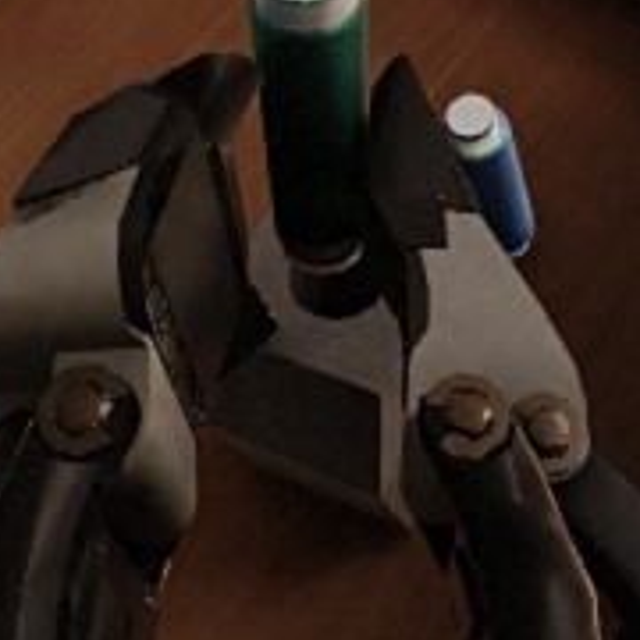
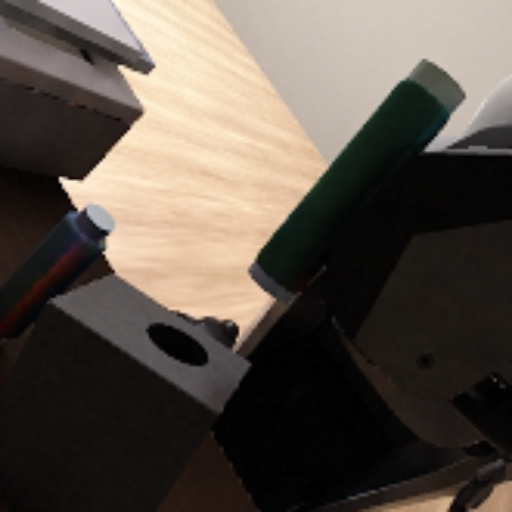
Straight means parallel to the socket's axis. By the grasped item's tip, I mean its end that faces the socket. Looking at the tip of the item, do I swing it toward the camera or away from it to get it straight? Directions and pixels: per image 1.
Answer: Toward
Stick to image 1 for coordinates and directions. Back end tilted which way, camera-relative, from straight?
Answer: Toward the camera.
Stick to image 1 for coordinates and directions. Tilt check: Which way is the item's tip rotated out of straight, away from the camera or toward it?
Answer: The tip is rotated 8° away from the camera.
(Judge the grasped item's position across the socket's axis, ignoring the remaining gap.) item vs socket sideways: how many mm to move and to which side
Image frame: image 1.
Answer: 2.4 mm, right
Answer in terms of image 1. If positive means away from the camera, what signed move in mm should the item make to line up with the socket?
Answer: +12.5 mm
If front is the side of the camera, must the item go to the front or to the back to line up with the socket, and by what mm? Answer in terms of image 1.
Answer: To the back, 12.5 mm.
